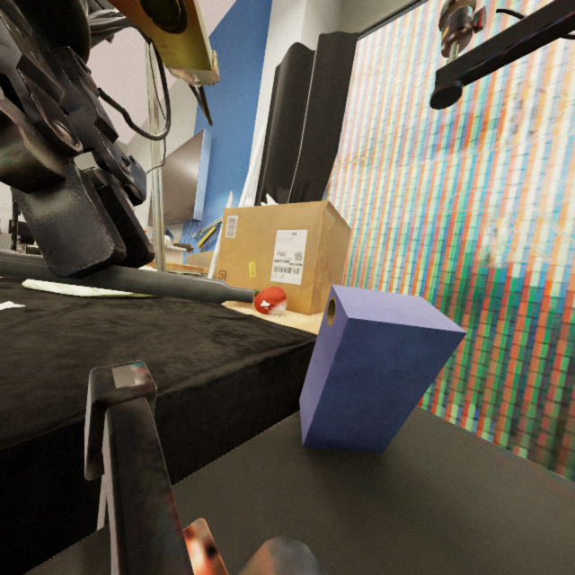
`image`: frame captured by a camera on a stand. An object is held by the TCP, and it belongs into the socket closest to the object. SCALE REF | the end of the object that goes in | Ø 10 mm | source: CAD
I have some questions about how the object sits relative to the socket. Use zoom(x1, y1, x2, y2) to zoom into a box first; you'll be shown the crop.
zoom(130, 160, 380, 410)
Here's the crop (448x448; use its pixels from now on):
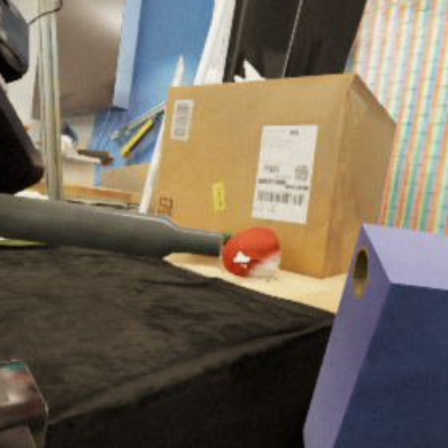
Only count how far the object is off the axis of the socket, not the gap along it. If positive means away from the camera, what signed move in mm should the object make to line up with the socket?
+8.2 mm
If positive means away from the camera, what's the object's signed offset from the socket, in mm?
-8.2 mm
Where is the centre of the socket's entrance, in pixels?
[360, 271]
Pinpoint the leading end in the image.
[221, 244]
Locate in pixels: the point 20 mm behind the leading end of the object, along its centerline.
[134, 233]
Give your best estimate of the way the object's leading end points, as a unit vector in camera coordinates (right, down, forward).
[0.99, 0.14, 0.06]
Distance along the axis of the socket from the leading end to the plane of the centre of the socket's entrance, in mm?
36.4 mm
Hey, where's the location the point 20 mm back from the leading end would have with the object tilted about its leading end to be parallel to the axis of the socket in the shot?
[134, 233]
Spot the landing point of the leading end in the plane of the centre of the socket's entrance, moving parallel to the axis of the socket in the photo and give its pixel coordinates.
[371, 264]
